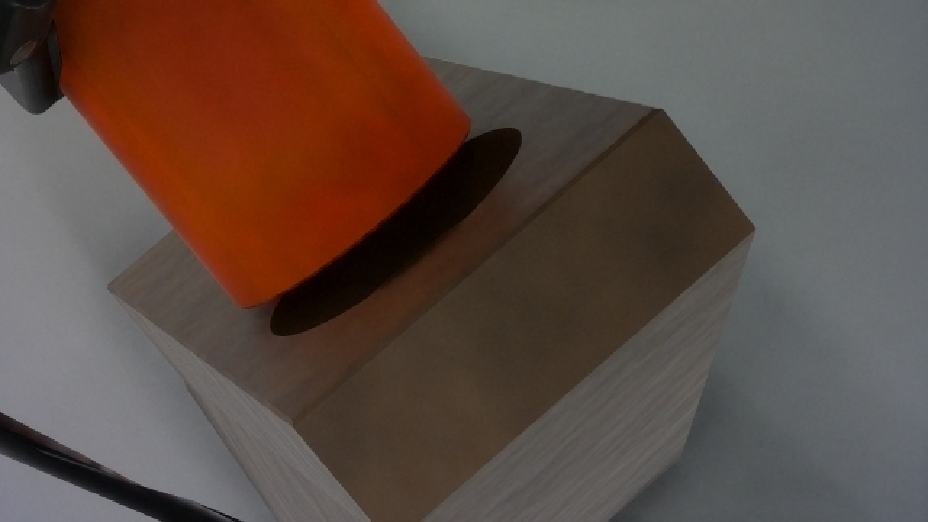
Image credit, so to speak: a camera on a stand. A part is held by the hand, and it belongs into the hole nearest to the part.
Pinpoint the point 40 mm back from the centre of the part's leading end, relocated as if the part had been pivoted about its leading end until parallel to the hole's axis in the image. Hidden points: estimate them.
[189, 10]
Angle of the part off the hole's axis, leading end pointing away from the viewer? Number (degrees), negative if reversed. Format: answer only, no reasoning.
-3.3
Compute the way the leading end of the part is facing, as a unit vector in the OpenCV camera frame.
[0.61, 0.77, 0.19]
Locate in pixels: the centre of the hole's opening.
[394, 230]
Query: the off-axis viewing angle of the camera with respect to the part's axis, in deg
80.7°
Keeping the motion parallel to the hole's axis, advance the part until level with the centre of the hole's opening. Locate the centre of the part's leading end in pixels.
[365, 227]
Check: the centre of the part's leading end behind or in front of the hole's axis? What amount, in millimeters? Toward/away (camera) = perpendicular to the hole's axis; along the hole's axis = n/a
behind, 14.2 mm
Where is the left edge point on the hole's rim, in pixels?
[271, 331]
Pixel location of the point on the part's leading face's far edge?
[341, 196]
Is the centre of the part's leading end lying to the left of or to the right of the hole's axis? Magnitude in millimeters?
left, 3.0 mm
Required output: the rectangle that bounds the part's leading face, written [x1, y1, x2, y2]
[238, 119, 473, 310]
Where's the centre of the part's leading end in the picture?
[355, 214]
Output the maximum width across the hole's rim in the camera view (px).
318 px
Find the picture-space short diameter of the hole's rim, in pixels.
72 px
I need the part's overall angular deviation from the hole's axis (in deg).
3.3°
